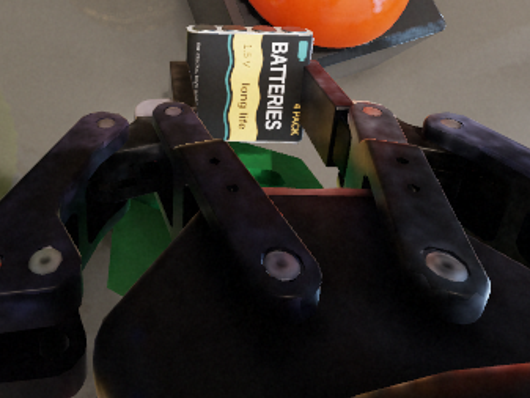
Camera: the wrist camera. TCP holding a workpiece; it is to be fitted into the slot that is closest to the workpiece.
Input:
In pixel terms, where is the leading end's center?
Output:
(241, 137)
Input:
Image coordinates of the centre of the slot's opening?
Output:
(222, 172)
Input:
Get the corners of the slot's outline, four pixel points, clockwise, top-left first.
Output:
(160, 159), (277, 170), (287, 186), (161, 174)
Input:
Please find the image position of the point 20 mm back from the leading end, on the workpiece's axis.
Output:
(245, 87)
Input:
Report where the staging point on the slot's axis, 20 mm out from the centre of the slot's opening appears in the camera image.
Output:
(228, 122)
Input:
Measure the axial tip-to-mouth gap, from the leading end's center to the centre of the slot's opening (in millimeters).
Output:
14
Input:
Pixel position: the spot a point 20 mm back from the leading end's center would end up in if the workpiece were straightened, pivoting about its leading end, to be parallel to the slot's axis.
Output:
(248, 86)
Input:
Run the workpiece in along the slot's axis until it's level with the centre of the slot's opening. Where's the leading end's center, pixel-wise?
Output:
(237, 171)
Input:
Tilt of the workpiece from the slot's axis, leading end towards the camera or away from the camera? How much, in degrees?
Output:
7° away
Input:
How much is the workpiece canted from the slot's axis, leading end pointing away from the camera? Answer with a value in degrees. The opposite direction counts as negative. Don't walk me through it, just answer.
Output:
7
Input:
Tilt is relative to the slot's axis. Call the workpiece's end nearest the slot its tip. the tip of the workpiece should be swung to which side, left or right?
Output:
left
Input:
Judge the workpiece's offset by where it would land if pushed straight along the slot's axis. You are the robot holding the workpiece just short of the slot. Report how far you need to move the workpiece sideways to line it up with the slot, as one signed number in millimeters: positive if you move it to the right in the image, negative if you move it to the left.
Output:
-6 mm
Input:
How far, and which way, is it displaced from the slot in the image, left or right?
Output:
6 mm right
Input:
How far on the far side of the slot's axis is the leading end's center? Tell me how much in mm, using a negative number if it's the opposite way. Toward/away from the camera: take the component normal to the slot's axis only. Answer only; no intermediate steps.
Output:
3
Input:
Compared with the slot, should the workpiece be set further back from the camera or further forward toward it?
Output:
Further forward
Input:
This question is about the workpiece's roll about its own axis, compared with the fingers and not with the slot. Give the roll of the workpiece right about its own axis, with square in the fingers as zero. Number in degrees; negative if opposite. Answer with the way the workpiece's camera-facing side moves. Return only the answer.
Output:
0
